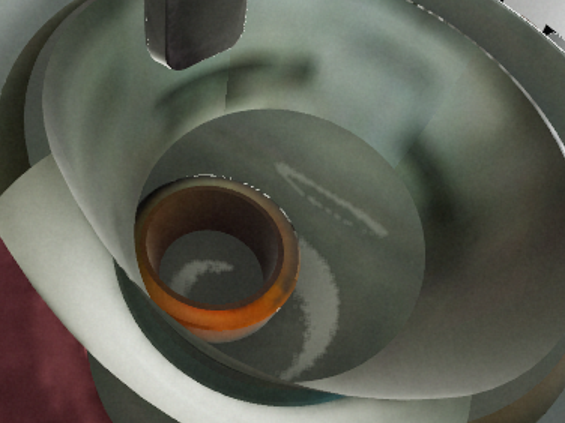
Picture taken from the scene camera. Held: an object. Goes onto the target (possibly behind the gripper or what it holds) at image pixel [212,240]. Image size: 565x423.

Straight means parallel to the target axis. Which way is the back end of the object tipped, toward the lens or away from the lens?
Toward the lens
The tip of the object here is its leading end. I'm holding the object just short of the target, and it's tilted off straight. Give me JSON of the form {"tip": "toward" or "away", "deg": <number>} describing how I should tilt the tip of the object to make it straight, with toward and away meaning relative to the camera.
{"tip": "toward", "deg": 3}
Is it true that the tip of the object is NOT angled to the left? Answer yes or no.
no
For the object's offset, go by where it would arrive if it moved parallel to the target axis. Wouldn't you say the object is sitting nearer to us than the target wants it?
No
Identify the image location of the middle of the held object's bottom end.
(297,213)
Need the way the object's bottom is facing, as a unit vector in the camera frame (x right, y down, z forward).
[-0.12, 0.54, 0.84]
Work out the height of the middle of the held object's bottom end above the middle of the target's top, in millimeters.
10 mm
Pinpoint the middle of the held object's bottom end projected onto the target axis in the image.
(213,219)
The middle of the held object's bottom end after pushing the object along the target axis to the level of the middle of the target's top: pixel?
(287,234)
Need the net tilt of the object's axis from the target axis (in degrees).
3 degrees
